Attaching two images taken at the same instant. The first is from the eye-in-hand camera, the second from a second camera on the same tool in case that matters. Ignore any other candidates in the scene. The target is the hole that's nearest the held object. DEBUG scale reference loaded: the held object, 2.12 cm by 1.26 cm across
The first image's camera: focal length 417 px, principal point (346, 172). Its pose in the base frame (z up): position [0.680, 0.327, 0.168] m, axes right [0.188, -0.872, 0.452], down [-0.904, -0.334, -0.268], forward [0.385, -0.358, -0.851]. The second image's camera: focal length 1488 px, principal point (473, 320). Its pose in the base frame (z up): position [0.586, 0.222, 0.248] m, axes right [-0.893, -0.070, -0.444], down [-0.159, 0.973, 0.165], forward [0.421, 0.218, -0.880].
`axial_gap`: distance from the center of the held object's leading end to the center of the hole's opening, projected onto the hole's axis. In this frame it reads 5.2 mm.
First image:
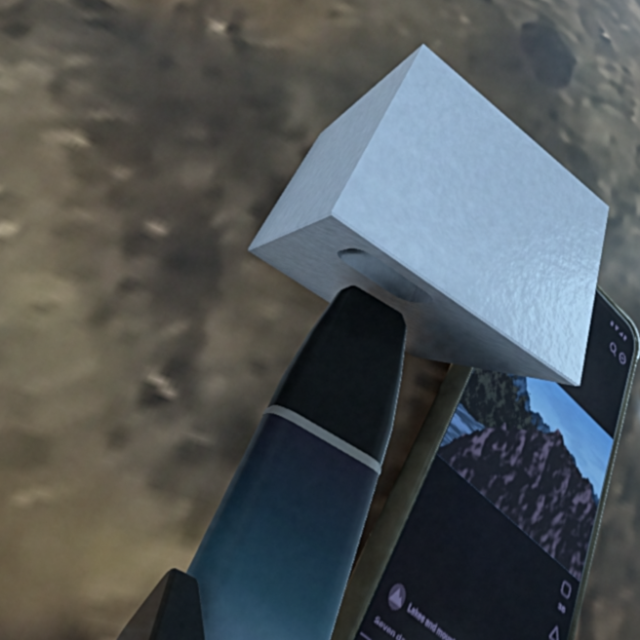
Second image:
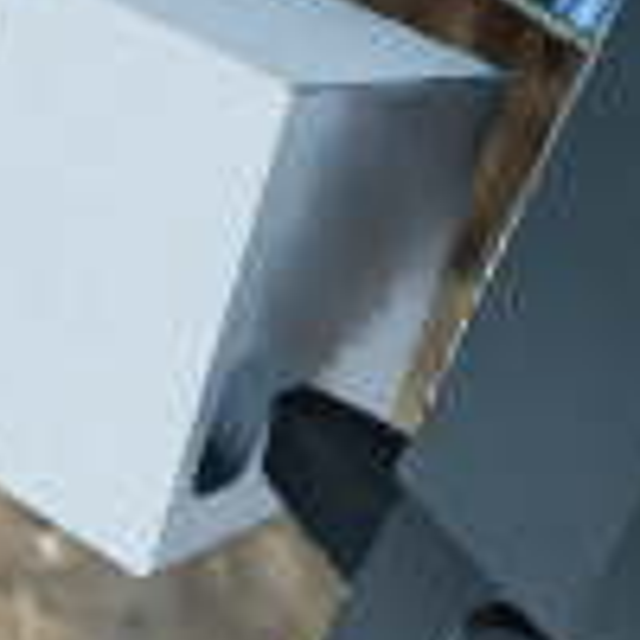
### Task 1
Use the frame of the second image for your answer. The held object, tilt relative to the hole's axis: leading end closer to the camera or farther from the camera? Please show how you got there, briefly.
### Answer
If it were straight, the held object would be seen about 66° from end-on
It's seen about 58° from end-on
Its tail end leans 66 - 58 = 8° closer to the camera, so its leading end points farther from the camera
Answer: farther
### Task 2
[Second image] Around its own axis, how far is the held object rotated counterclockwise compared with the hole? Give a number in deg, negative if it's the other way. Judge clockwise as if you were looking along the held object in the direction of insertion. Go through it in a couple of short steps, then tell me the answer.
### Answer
Across its leading end, its midline runs from (270, 472) to (290, 381)
Matched to the hole, that would run from (262, 475) to (299, 379)
So it's rolled about 12° counterclockwise
Answer: 12
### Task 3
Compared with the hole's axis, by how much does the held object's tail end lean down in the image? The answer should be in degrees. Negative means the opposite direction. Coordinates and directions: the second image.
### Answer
8
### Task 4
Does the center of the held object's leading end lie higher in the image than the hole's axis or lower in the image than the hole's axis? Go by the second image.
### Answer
higher
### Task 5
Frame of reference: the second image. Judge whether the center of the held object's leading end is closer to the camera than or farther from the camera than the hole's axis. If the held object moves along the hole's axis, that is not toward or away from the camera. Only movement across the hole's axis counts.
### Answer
farther
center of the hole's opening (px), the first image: (384, 276)
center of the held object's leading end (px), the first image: (374, 302)
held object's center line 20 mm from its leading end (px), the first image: (337, 397)
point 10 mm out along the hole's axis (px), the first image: (364, 320)
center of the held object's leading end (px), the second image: (280, 427)
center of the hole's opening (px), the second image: (237, 422)
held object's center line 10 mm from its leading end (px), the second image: (331, 469)
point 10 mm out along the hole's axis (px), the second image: (297, 457)
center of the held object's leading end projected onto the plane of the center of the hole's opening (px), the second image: (249, 410)
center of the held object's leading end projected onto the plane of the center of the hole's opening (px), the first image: (384, 280)
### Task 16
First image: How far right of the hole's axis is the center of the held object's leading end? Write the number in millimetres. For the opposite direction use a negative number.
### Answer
0.3
